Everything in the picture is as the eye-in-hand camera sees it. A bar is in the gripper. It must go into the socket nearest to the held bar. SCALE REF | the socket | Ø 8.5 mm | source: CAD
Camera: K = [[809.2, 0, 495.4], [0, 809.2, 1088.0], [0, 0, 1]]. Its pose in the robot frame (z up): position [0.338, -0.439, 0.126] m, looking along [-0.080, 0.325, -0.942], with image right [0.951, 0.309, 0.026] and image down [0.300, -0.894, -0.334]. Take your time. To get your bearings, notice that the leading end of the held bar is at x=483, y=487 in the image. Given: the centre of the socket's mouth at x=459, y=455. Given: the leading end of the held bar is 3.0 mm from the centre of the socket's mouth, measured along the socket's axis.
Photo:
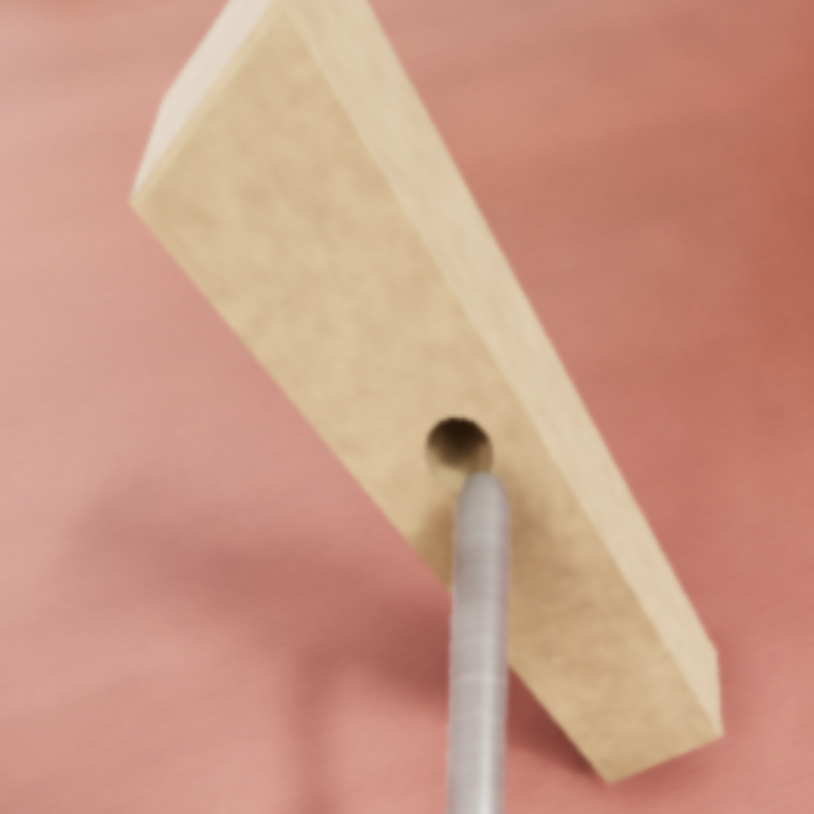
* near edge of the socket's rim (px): x=461, y=417
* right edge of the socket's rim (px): x=493, y=460
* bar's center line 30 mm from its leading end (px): x=477, y=722
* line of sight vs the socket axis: 33°
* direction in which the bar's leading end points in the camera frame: [0.02, -1.00, 0.06]
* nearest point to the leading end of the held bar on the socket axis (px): x=457, y=472
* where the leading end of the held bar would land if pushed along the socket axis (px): x=484, y=470
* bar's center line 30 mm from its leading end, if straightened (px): x=471, y=673
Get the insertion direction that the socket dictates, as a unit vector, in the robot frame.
[-0.27, 0.96, 0.00]
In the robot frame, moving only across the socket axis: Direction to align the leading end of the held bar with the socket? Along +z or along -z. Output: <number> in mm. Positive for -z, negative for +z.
-2
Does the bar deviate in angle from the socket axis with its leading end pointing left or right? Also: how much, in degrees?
left, 3°
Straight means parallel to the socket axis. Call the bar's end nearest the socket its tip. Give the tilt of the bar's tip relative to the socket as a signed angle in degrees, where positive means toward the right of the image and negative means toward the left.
-3°
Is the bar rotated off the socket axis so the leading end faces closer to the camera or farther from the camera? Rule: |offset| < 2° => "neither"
closer
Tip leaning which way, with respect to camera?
Toward the camera.
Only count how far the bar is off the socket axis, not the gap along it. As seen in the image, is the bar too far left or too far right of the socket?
Too far right
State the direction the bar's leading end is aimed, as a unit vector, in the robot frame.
[-0.28, 0.92, 0.28]
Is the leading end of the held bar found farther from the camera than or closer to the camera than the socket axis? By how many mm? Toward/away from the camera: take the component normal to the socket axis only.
farther, 1 mm
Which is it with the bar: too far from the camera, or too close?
Too far from the camera, 1 mm.
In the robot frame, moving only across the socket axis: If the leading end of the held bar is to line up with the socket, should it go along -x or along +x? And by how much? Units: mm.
-x, 3 mm
